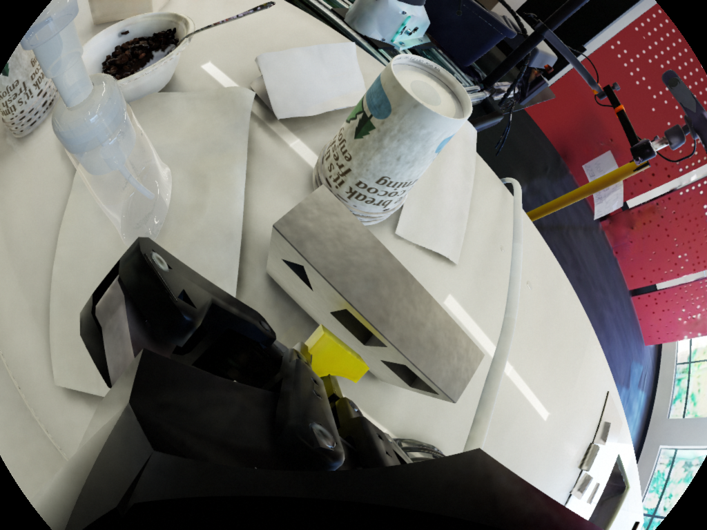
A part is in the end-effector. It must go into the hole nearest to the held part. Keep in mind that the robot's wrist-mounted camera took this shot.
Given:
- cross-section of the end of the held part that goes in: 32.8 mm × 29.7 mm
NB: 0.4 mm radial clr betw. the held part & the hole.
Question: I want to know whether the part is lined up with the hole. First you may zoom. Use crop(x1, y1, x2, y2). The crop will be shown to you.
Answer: crop(320, 260, 430, 370)
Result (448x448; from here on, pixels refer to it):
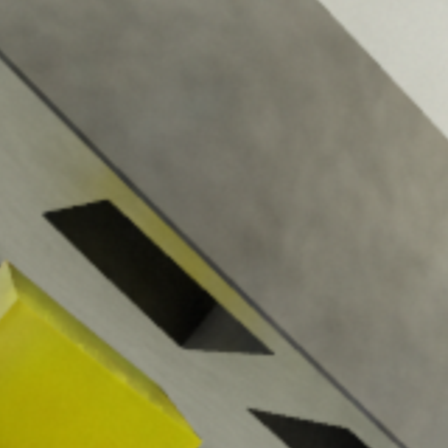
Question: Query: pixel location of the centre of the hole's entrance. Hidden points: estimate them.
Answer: (149, 281)
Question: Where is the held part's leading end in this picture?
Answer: (98, 342)
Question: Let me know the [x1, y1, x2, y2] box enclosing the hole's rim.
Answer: [40, 193, 278, 357]
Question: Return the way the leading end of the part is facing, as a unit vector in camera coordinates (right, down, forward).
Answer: [0.65, -0.75, 0.14]
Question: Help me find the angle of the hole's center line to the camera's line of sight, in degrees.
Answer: 76°
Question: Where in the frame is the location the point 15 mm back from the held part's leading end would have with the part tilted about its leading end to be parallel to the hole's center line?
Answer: (24, 426)
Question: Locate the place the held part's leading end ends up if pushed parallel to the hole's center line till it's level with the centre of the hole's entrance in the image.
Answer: (152, 278)
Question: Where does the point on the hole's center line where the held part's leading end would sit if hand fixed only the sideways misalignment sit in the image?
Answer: (96, 343)
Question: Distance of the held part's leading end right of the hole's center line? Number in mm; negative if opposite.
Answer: 0
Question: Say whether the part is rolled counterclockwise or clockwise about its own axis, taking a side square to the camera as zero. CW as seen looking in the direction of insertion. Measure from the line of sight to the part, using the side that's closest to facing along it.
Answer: clockwise
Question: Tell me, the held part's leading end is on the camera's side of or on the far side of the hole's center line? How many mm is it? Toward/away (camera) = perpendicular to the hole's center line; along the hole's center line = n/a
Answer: camera's side, 2 mm
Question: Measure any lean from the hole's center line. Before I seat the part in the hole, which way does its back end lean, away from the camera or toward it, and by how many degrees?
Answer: Away from the camera, by 16 degrees.
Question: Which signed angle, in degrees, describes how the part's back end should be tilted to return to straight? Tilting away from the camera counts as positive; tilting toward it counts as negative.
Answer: -16°
